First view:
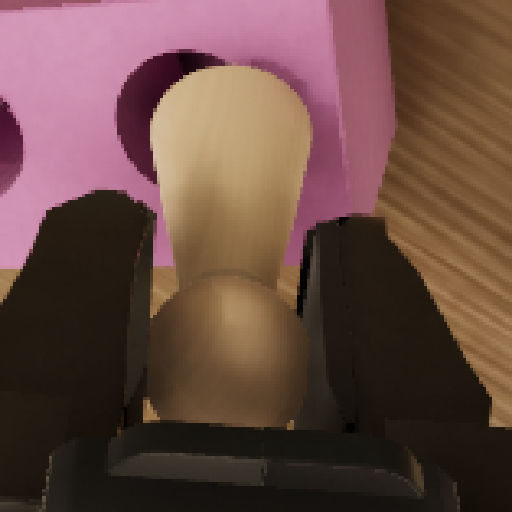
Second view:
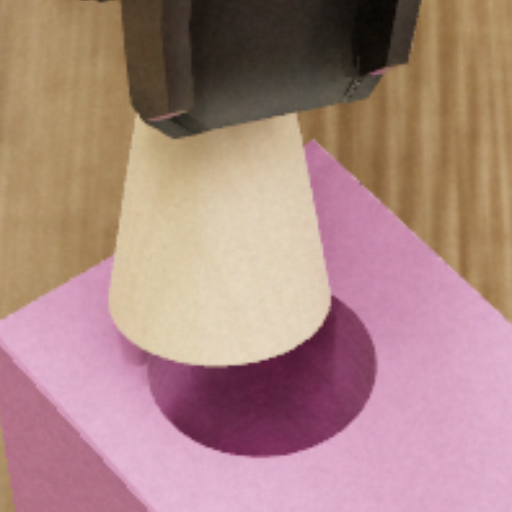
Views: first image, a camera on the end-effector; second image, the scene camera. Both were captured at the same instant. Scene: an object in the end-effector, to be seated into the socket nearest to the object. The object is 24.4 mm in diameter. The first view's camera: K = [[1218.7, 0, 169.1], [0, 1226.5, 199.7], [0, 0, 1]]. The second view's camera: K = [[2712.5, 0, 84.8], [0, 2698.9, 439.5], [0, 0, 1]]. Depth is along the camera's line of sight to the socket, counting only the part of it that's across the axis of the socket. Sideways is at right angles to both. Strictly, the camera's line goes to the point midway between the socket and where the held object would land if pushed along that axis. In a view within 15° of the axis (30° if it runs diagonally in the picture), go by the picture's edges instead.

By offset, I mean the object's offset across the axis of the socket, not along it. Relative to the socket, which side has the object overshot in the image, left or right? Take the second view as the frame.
Left
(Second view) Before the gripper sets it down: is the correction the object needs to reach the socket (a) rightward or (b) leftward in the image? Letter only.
a
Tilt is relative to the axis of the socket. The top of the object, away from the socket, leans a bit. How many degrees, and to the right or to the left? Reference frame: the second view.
1.6° to the right
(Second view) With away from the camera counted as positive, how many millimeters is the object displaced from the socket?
5.9 mm
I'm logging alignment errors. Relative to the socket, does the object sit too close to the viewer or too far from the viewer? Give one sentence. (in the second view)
It sits too far from the viewer.
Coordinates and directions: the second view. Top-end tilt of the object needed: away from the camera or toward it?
The top end needs tilting 14.4° toward the camera.
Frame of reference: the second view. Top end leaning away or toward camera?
away
